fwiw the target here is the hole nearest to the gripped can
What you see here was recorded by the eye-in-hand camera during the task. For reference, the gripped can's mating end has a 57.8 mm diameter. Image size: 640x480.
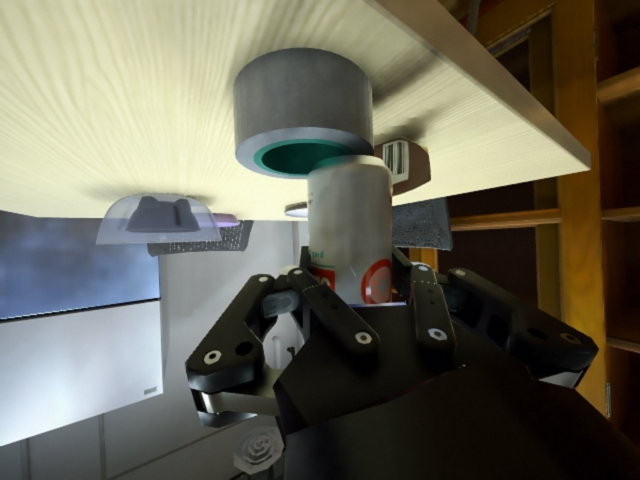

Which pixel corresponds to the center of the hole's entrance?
(306, 161)
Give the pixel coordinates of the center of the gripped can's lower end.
(348, 164)
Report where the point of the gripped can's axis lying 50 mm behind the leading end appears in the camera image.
(348, 237)
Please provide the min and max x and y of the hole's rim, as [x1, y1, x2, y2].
[261, 142, 349, 174]
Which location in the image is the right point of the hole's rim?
(349, 159)
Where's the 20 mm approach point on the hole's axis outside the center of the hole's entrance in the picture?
(307, 190)
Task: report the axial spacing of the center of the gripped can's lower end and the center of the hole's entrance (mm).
4.3 mm
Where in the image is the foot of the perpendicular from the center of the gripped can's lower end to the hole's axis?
(306, 167)
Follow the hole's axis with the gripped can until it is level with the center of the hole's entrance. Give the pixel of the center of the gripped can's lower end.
(348, 158)
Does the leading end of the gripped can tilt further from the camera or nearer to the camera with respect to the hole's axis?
nearer
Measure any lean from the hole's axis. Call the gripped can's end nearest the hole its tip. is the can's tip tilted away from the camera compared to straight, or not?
no
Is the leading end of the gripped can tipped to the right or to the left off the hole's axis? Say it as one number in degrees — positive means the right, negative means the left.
1
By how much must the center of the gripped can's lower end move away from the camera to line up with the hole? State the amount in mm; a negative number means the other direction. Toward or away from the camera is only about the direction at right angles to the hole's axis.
2.2
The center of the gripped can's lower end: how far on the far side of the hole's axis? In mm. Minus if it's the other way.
-2.2
